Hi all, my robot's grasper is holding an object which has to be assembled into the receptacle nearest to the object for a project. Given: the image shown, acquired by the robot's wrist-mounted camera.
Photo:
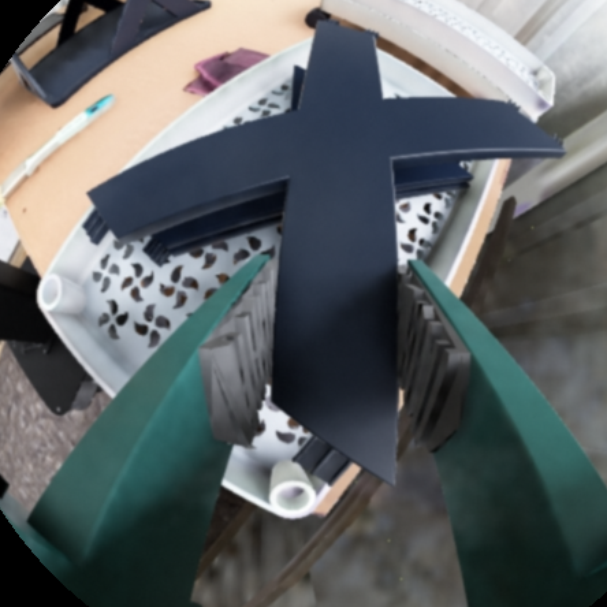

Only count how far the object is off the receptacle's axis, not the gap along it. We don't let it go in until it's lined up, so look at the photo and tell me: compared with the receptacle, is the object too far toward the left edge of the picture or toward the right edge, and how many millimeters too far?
Toward the right edge, 7 mm

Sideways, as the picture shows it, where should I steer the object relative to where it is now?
Further left

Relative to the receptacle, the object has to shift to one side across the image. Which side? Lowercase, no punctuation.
left

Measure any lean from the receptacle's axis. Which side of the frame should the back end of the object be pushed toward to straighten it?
Right

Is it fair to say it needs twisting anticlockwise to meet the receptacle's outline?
Yes

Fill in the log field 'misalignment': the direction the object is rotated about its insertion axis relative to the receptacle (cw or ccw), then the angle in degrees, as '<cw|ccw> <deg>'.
cw 5

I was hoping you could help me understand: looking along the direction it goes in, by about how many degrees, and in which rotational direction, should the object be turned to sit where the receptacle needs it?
5° counterclockwise

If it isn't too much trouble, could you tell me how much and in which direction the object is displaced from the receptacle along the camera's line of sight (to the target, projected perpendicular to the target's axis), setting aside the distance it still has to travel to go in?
16 mm toward the camera

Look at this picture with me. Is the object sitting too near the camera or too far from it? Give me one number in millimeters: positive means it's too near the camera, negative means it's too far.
+16 mm

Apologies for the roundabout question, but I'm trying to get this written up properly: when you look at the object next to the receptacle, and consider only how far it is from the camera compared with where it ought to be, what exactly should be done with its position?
Move it farther from the camera
